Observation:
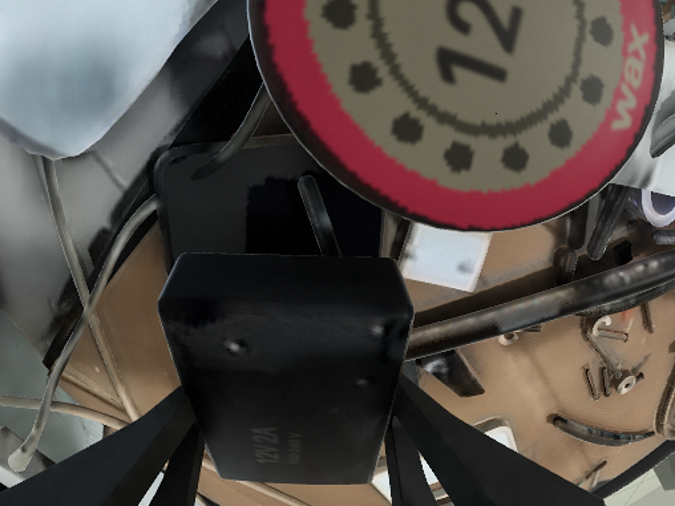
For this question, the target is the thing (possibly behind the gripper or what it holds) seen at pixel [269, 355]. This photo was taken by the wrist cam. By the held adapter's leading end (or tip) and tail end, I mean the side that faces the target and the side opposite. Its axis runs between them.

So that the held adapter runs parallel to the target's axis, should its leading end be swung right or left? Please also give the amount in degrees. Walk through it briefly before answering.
Leading end at x=297, y=376
20 mm back along its center line: x=296, y=430
If it were straight, that would be at x=288, y=423
The difference has a component of 9.8 px right
At about 3.57 px/mm, that's 9.8 / 3.57 = 2.7 mm
Its tail end leans asin(2.7 / 20) = 8° that way, so its leading end points left
Final answer: Right, 8°
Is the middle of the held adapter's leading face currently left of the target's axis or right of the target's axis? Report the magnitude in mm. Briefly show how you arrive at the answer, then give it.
Leading end at x=297, y=376, target at x=269, y=355
Gap along the axis ≈ 22.6 mm
Pushed straight on, it lands at x=304, y=335
Its miss has a component of 30.2 px right
Scale that way ≈ 2.66 px/mm
Offset = 30.2 / 2.66 = 11.4 mm
Final answer: Right, 11.4 mm
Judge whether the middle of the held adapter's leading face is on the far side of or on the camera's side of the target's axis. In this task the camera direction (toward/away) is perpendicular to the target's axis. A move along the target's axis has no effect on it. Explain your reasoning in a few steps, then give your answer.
Leading end at x=297, y=376, target at x=269, y=355
Gap along the axis ≈ 22.6 mm
Pushed straight on, it lands at x=304, y=335
Its miss has a component of 26.6 px towards the camera
Scale that way ≈ 2.07 px/mm
Offset = 26.6 / 2.07 = 12.9 mm
Final answer: Camera's side
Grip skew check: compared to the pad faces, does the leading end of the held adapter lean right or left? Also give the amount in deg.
0°
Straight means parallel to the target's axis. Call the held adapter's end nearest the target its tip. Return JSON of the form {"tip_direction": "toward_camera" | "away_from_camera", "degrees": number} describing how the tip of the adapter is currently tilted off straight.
{"tip_direction": "toward_camera", "degrees": 9}
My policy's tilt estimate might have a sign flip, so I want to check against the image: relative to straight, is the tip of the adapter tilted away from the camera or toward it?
The tip is tilted toward the camera.
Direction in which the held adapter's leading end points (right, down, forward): [0.02, -0.56, 0.83]
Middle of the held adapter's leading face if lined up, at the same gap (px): x=257, y=395
